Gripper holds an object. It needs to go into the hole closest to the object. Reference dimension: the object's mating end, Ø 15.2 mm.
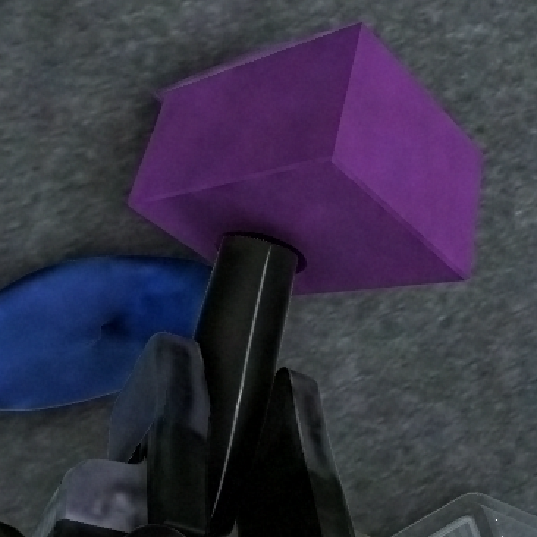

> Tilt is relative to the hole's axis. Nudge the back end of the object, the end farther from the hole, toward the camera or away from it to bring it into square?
Toward the camera
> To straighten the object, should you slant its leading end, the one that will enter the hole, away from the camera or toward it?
away
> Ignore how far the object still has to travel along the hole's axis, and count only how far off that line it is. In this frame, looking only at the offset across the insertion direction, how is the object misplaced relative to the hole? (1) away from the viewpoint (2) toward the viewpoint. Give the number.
2
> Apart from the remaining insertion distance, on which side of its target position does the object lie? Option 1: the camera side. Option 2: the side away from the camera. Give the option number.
1
